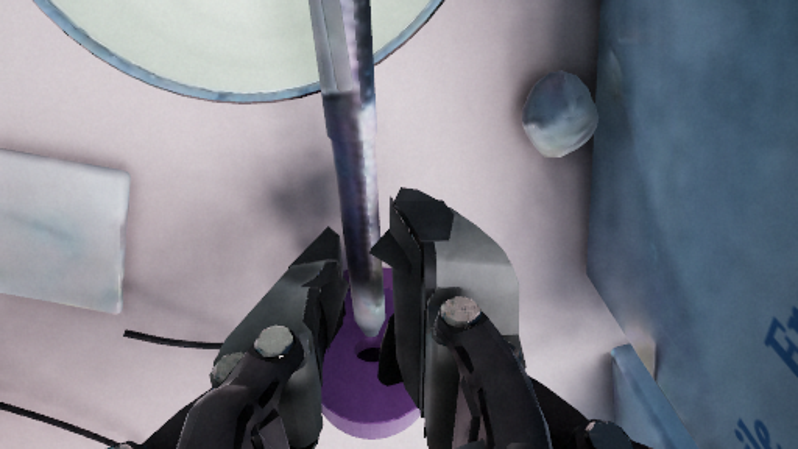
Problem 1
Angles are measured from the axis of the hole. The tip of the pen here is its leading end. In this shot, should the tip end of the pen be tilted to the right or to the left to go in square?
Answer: It should be tilted to the left.
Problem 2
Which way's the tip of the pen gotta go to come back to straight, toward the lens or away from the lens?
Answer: Away
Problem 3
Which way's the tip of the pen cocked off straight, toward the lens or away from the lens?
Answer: Toward
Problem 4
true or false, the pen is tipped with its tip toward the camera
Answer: true
